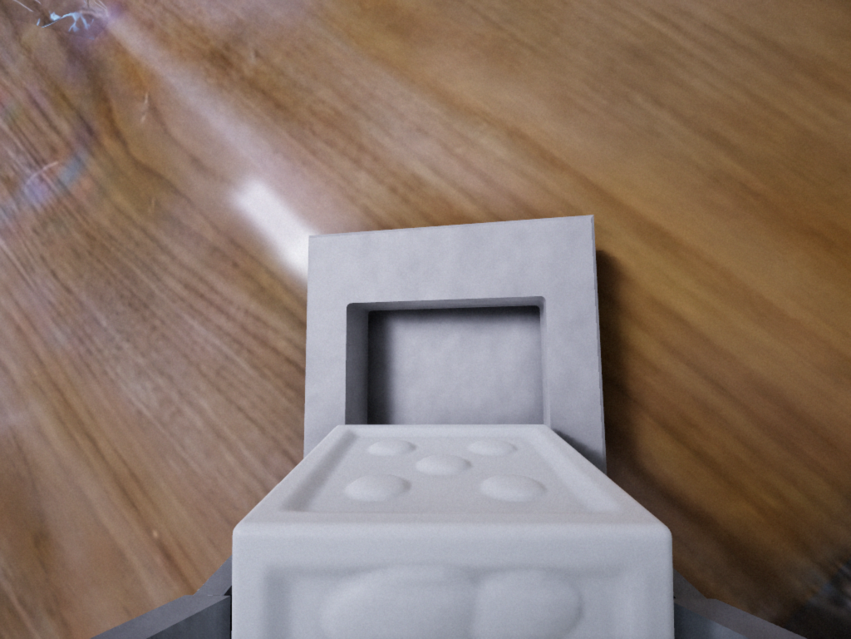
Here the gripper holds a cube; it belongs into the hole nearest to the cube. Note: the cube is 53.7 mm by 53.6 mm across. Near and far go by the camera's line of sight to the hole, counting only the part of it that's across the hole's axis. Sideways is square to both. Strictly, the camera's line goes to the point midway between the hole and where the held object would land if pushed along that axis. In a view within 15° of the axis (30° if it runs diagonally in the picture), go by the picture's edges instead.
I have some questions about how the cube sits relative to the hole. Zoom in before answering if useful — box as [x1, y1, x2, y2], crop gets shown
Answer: [210, 109, 740, 639]
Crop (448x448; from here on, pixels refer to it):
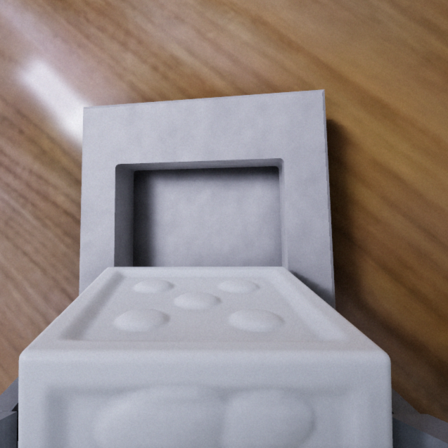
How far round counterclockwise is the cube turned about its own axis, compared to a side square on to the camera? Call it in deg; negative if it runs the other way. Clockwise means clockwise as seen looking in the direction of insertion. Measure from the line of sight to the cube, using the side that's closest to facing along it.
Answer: -2
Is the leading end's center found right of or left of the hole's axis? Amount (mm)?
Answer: Right, 17.0 mm
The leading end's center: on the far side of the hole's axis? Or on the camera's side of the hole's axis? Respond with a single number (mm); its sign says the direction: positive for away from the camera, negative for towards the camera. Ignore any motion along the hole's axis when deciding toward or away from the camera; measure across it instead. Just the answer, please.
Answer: 26.1
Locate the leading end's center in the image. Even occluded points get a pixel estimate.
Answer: (196, 356)
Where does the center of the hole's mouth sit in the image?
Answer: (196, 247)
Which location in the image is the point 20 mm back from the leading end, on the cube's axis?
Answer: (197, 399)
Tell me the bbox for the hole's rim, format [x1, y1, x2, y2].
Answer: [113, 157, 290, 345]
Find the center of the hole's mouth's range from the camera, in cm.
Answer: 11.3 cm
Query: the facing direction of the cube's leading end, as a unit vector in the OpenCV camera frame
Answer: [0.02, 0.03, 1.00]
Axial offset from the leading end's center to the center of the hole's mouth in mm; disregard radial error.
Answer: Can't tell exactly when looking along the axis: about 5 to 17 mm. A look from the side would help.
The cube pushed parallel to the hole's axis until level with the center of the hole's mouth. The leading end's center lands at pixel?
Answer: (199, 347)
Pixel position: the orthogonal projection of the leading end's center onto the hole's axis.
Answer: (192, 250)
